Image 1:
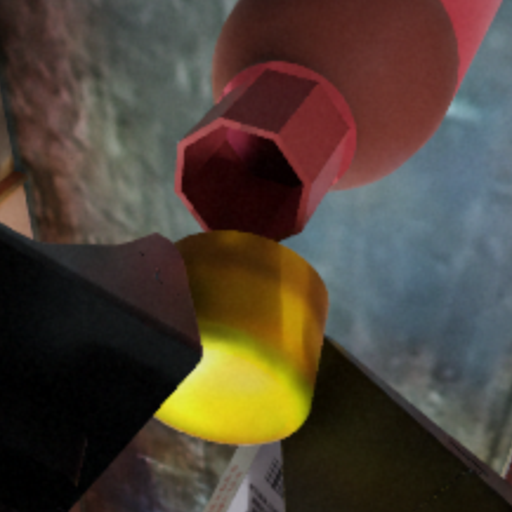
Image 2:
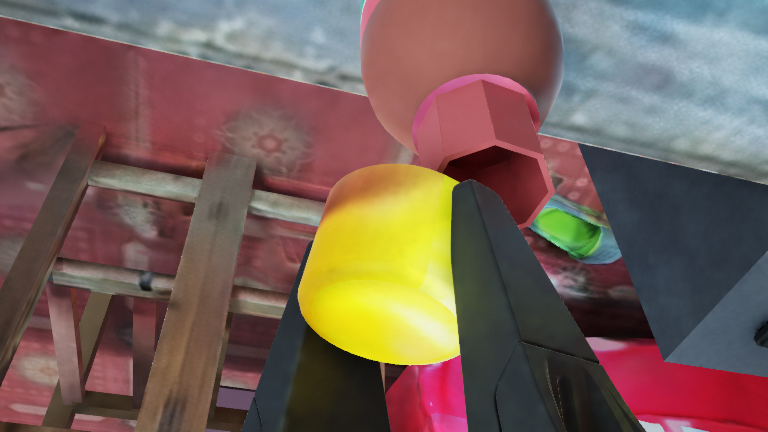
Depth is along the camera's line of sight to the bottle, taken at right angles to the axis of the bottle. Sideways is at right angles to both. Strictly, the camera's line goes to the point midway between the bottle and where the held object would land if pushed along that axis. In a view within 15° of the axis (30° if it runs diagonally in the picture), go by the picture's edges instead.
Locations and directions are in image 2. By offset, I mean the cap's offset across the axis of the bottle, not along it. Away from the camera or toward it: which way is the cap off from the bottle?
toward
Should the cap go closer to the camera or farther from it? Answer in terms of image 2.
Farther
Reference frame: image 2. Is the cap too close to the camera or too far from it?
Too close
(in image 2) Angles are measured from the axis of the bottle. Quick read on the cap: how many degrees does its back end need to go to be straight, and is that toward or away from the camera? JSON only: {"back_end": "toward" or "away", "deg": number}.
{"back_end": "toward", "deg": 6}
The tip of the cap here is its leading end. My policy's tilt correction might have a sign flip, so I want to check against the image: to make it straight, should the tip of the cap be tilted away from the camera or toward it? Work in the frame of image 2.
The tip should be tilted away from the camera.
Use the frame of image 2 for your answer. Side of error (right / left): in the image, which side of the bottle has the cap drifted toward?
Left
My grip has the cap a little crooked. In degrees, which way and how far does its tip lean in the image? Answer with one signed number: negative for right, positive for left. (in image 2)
-13°
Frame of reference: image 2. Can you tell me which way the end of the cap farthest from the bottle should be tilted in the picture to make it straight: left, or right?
Right
